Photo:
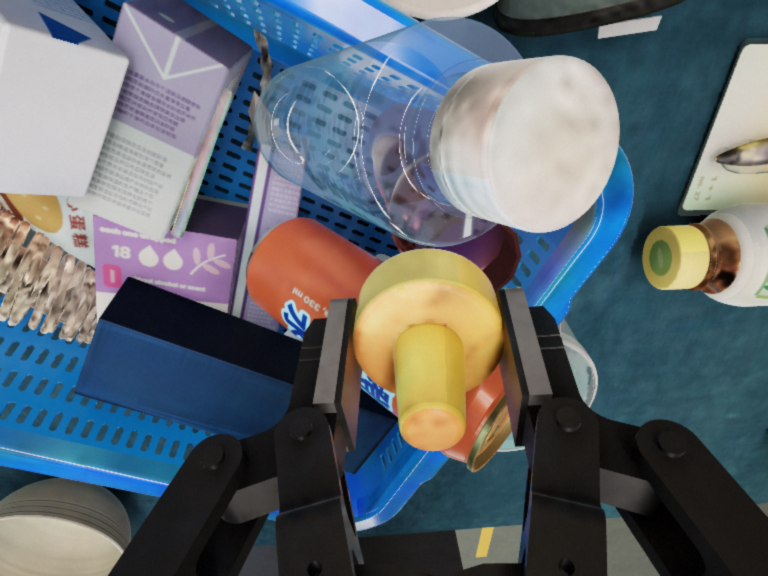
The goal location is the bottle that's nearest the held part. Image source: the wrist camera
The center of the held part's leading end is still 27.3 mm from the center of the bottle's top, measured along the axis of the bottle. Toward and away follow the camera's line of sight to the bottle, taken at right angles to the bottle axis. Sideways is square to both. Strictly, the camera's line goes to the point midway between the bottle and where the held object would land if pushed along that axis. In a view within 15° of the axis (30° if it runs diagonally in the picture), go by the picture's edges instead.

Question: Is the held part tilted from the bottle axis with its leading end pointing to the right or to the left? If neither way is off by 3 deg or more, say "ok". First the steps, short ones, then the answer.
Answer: Leading end at (426, 306)
30 mm back along its center line: (429, 375)
If it were straight, that would be at (444, 376)
The difference has a component of 13.4 px to the left
At about 4.02 px/mm, that's 13.4 / 4.02 = 3.3 mm
Its tail end leans asin(3.3 / 30) = 6° that way, so its leading end points to the right
Answer: Right
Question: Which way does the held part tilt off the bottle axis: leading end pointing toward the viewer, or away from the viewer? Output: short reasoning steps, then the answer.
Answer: Leading end at (426, 306)
30 mm back along its center line: (429, 375)
If it were straight, that would be at (444, 376)
The difference has a component of 4.6 px toward the viewer
At about 2.97 px/mm, that's 4.6 / 2.97 = 1.5 mm
Its tail end leans asin(1.5 / 30) = 3° that way, so its leading end points away from the viewer
Answer: Away
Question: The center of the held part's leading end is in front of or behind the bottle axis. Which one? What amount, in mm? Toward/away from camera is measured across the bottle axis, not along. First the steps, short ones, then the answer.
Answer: Leading end at (426, 306), bottle at (471, 261)
Gap along the axis ≈ 27.3 mm
Pushed straight on, it lands at (414, 261)
Its miss has a component of 19.0 px toward the viewer
Scale that way ≈ 2.45 px/mm
Offset = 19.0 / 2.45 = 7.8 mm
Answer: In front, 7.8 mm
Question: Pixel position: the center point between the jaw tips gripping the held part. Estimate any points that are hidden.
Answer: (427, 328)
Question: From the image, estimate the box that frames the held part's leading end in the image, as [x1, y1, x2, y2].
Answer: [359, 246, 495, 358]
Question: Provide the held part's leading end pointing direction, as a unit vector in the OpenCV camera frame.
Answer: [0.04, -0.53, 0.84]
